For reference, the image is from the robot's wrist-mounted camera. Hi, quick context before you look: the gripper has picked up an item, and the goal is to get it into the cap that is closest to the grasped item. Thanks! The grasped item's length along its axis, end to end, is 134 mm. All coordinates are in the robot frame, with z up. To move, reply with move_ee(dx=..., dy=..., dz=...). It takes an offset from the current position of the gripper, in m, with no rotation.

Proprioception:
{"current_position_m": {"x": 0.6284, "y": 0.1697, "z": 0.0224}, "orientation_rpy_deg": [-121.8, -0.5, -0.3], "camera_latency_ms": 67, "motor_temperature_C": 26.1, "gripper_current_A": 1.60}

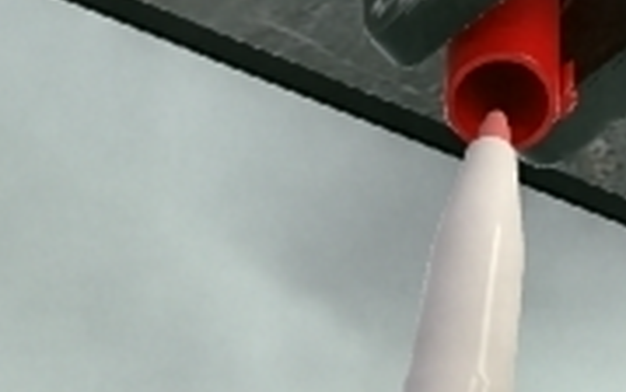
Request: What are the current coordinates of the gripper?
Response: {"x": 0.6284, "y": 0.1697, "z": 0.0224}
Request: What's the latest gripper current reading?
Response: 1.60 A
